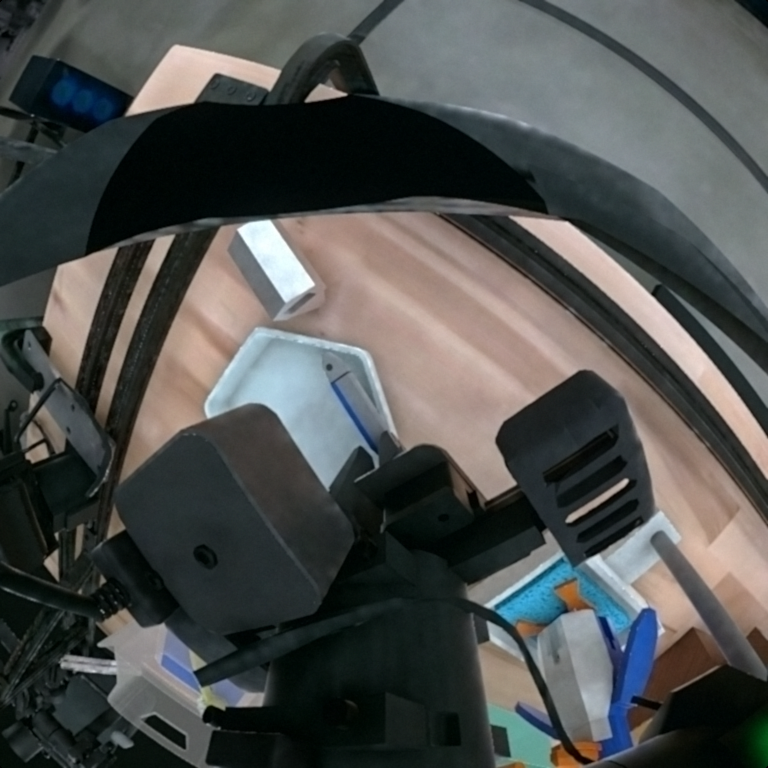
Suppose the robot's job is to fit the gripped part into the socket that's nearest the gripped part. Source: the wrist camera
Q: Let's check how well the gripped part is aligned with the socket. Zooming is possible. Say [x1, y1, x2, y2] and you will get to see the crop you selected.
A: [200, 230, 410, 440]
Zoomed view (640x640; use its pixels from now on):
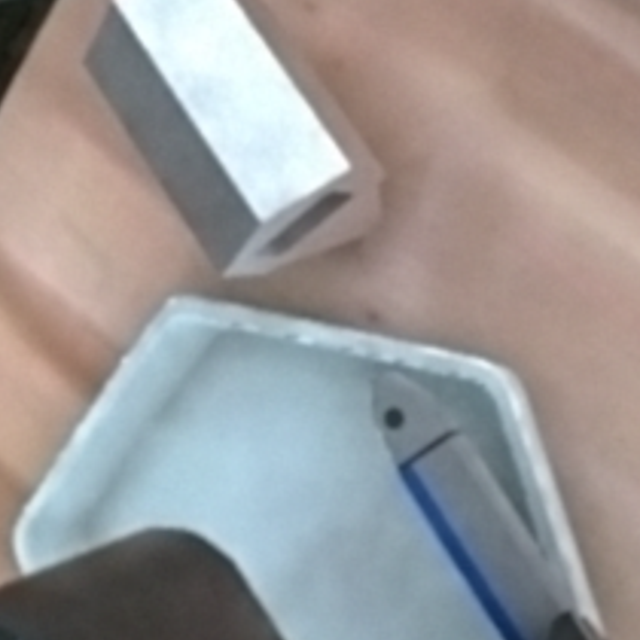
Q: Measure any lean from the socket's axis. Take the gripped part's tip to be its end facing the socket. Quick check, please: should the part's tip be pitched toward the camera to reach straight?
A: Yes
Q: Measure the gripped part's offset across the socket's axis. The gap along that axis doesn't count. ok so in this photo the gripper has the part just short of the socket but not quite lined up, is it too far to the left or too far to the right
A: too far to the left
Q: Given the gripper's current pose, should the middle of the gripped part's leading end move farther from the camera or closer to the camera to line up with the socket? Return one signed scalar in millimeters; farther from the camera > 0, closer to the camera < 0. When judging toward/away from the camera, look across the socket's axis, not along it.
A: -4.9
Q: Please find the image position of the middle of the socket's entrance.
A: (304, 224)
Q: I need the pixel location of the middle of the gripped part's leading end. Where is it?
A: (381, 375)
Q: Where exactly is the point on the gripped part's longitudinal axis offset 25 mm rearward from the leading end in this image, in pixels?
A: (459, 499)
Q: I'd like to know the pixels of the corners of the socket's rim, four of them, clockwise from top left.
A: (249, 257), (330, 189), (358, 193), (281, 256)
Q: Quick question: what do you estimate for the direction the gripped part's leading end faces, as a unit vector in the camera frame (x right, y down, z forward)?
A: [-0.54, -0.84, 0.04]
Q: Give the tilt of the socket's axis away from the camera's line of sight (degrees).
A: 75
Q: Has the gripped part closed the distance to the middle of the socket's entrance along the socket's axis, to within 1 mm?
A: no
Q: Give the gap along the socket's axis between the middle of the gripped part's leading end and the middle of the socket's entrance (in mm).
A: 28.1
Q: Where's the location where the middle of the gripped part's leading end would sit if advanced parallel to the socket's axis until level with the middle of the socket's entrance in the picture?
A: (290, 243)
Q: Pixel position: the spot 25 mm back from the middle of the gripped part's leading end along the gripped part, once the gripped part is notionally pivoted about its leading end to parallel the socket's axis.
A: (465, 495)
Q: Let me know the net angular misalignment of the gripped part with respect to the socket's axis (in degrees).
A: 5
